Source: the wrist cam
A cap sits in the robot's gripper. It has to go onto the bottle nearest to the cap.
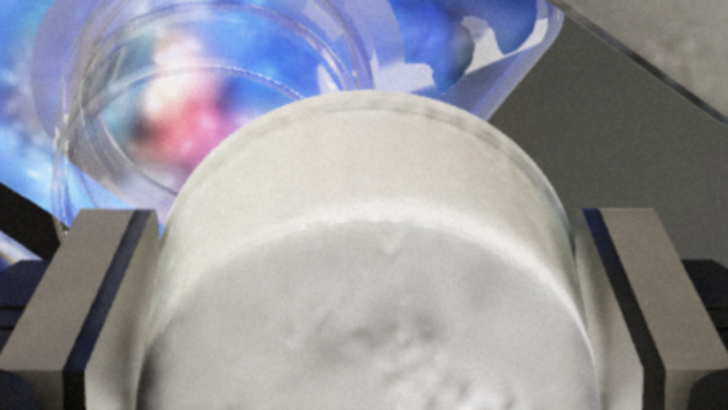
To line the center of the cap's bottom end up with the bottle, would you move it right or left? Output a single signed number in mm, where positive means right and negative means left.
-16.8

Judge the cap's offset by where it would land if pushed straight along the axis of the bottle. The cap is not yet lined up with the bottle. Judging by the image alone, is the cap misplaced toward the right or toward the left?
Toward the right

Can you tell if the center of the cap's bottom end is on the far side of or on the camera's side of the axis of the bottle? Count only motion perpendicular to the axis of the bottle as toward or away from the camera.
Camera's side

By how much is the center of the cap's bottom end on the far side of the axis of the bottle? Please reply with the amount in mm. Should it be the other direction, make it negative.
-1.9

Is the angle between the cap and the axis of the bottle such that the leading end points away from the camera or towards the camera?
Towards

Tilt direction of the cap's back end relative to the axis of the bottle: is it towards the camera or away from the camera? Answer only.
Away

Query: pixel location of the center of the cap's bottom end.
(366, 283)

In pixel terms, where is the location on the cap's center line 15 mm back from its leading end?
(368, 371)

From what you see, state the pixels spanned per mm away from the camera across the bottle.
8.5

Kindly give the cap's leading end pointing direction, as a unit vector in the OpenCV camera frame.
[-0.01, -0.31, 0.95]

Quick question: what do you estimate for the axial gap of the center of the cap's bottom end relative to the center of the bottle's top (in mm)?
19.5

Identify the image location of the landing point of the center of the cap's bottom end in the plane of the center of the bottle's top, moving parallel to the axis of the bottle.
(364, 199)

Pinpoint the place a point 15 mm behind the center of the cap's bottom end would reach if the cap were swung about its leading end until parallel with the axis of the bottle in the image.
(368, 364)
